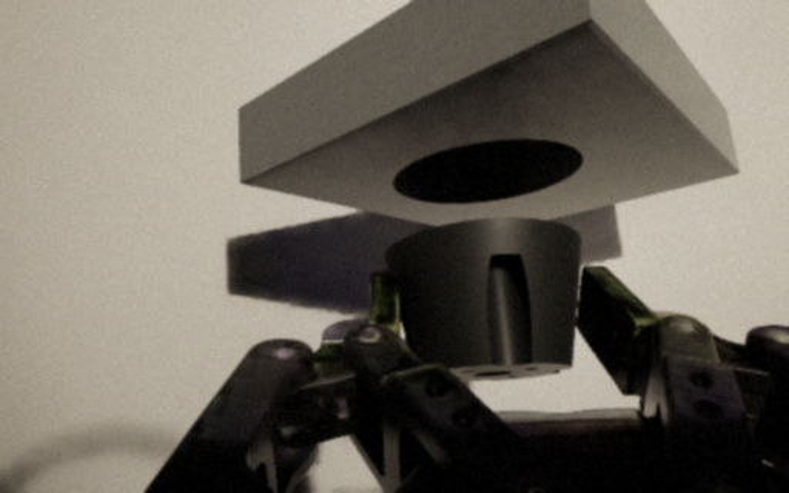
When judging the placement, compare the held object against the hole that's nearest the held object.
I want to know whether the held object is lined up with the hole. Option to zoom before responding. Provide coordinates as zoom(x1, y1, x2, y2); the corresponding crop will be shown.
zoom(310, 0, 750, 440)
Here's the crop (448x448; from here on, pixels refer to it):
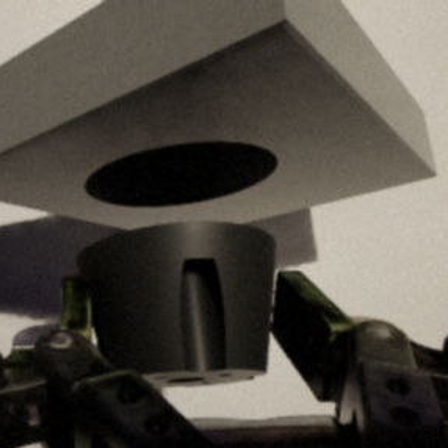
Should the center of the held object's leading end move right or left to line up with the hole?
Right
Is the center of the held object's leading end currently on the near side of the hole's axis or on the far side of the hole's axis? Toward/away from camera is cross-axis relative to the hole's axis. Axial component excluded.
Near side
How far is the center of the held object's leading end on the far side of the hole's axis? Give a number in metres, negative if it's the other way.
-0.0084
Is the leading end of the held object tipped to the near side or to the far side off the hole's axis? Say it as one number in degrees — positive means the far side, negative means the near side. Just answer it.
+8
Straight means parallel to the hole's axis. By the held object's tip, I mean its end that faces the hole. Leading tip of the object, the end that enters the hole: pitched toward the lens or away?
Away
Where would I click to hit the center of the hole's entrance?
[178, 179]
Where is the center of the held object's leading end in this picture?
[173, 259]
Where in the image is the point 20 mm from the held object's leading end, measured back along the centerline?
[180, 320]
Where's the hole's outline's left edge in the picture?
[86, 191]
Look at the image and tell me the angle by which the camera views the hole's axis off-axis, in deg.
72
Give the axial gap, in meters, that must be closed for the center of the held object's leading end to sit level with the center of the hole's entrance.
0.0287 m
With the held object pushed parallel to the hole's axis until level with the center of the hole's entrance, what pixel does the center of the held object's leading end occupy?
[164, 173]
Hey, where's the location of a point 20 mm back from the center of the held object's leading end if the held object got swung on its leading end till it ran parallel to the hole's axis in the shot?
[180, 321]
